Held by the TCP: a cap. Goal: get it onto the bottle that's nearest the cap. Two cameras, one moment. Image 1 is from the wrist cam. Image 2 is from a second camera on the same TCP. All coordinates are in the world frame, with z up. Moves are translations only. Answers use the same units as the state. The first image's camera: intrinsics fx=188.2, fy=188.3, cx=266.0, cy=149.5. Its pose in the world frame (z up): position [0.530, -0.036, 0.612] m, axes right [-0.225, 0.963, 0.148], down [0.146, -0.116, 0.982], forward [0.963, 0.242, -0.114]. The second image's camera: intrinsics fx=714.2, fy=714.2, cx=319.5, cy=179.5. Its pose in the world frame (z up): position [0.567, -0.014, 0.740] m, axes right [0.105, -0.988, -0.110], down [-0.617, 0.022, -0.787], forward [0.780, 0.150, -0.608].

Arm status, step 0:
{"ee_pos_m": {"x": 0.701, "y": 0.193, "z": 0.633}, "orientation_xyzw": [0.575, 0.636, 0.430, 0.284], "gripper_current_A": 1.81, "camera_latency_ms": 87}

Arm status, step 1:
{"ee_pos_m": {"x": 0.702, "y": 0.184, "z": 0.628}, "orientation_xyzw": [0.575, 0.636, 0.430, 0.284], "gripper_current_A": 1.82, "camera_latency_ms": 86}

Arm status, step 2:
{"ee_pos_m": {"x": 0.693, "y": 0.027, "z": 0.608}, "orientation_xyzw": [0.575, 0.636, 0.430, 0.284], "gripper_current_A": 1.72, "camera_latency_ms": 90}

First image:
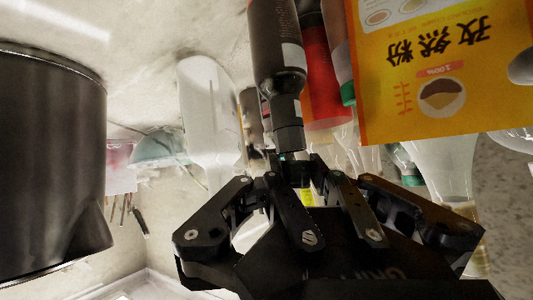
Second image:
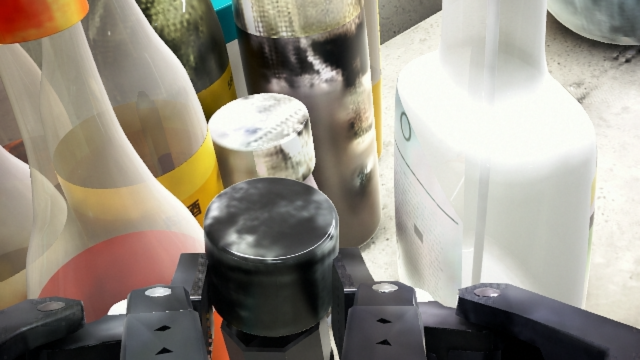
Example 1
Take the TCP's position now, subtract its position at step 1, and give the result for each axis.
{"x": -0.009, "y": -0.157, "z": -0.020}

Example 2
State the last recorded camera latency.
90 ms

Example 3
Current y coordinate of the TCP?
0.027
